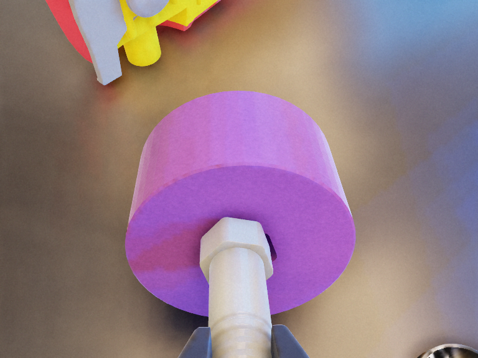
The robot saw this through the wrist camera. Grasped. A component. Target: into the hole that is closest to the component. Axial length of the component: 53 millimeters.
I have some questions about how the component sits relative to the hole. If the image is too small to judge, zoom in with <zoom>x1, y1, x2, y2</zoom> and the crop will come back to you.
<zoom>130, 108, 380, 358</zoom>
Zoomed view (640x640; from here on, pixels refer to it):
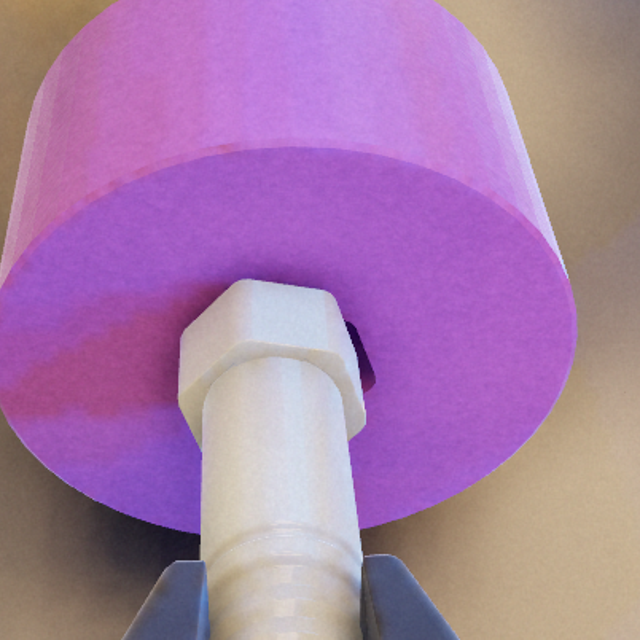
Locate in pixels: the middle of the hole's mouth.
(284,373)
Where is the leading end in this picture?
(269,348)
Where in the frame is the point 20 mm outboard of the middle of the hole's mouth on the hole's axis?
(293,512)
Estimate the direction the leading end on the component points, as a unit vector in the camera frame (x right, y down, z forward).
[-0.04, -0.51, 0.86]
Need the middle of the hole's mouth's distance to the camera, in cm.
14.9 cm
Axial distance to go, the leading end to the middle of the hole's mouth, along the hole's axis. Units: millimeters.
3.0 mm
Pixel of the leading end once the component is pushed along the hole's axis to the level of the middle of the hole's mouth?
(268,329)
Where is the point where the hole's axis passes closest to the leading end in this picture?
(286,391)
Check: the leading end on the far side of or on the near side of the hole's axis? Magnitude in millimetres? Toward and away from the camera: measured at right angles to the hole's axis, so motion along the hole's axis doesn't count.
7.9 mm to the near side
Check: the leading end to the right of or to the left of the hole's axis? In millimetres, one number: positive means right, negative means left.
-1.6
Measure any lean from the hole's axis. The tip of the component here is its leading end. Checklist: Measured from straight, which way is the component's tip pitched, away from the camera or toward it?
The tip is pitched 9° away from the camera.
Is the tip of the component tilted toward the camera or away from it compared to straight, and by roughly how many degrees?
Away from the camera, 9°
